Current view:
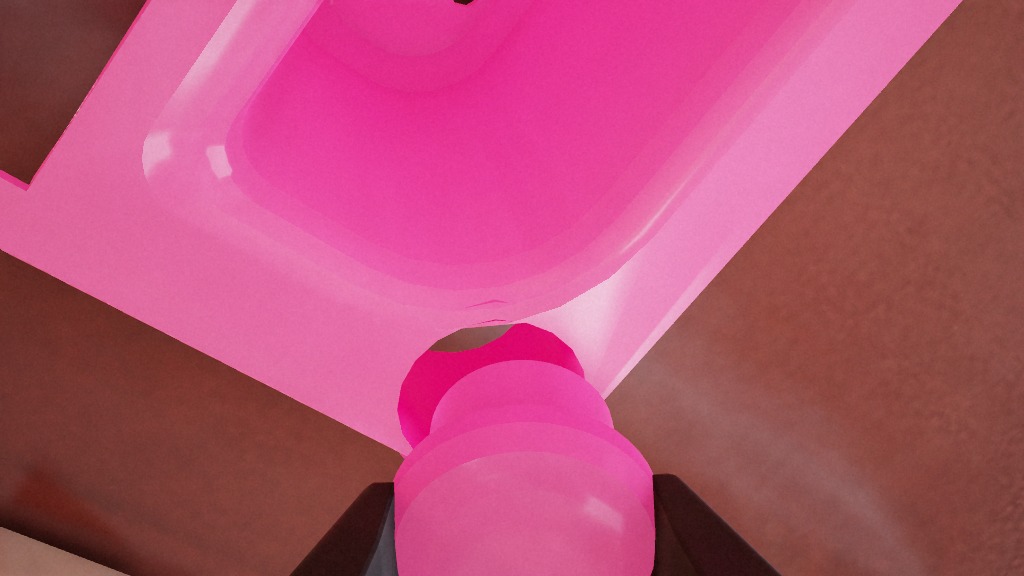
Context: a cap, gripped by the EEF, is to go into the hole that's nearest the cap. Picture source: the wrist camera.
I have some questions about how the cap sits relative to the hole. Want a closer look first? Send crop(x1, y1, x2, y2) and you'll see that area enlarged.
crop(370, 146, 800, 576)
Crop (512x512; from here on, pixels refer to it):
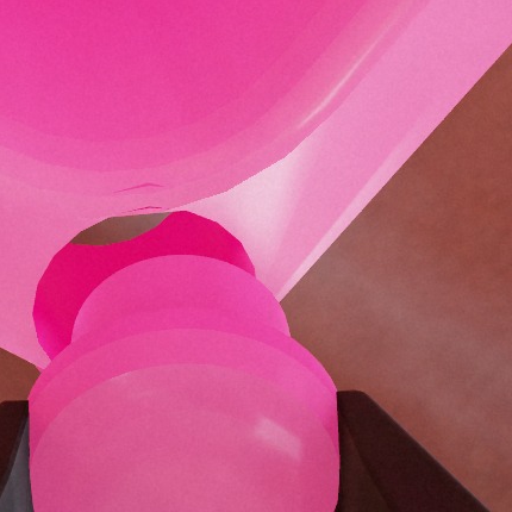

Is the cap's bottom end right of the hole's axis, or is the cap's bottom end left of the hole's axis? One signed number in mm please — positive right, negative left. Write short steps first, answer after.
Leading end at (180, 346), hole at (146, 303)
Gap along the axis ≈ 7.8 mm
Pushed straight in, it lands at (165, 302)
Its miss has a component of 18.3 px right
Scale that way ≈ 9.45 px/mm
Offset = 18.3 / 9.45 = 1.9 mm
Final answer: 1.9

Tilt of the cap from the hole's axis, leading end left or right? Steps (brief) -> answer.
Leading end at (180, 346)
20 mm back along its center line: (185, 487)
If it were straight, that would be at (228, 481)
The difference has a component of 42.7 px left
At about 11.51 px/mm, that's 42.7 / 11.51 = 3.7 mm
Its back end leans asin(3.7 / 20) = 11° that way, so its leading end points right
Final answer: right

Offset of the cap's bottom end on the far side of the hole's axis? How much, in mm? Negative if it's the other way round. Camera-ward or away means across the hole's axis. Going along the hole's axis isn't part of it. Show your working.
Leading end at (180, 346), hole at (146, 303)
Gap along the axis ≈ 7.8 mm
Pushed straight in, it lands at (165, 302)
Its miss has a component of 5.3 px away from the camera
Scale that way ≈ 7.67 px/mm
Offset = 5.3 / 7.67 = 0.7 mm
Final answer: 0.7
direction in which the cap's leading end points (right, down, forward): [-0.01, -0.49, 0.87]
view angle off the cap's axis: 37 degrees
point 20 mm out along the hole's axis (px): (186, 425)
